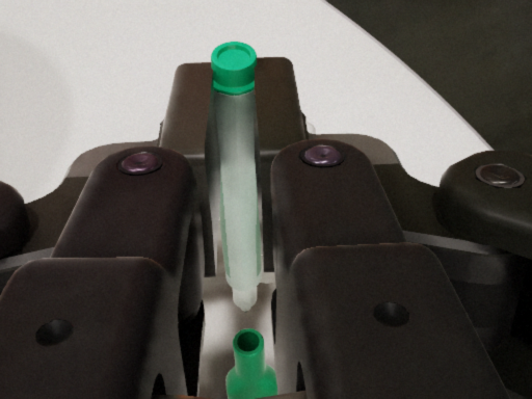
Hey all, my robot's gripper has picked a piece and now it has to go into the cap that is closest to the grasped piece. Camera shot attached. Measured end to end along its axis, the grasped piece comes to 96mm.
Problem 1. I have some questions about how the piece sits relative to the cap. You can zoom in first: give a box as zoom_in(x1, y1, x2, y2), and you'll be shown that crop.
zoom_in(150, 229, 320, 399)
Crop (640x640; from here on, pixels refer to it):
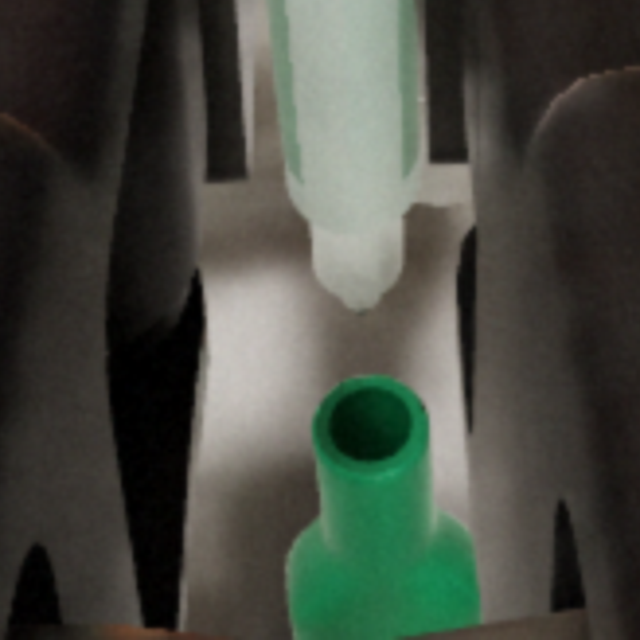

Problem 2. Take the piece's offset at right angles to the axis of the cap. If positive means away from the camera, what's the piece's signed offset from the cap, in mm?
+1.7 mm

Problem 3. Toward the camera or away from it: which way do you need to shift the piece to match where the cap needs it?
Toward

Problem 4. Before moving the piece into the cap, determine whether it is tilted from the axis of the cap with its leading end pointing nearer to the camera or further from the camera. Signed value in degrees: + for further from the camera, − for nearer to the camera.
6

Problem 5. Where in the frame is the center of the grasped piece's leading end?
[360, 309]

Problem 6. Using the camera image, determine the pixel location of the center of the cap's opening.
[370, 424]

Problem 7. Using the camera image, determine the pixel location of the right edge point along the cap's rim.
[412, 419]

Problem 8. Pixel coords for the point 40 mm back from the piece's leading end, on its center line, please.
[346, 34]

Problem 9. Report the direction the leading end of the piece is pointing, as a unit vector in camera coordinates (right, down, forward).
[0.00, 0.61, 0.79]

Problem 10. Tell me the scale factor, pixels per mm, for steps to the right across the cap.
11.7

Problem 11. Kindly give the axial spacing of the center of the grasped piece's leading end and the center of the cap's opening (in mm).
15.3 mm

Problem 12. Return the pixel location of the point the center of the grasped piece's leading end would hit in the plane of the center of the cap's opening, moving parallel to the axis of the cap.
[370, 406]
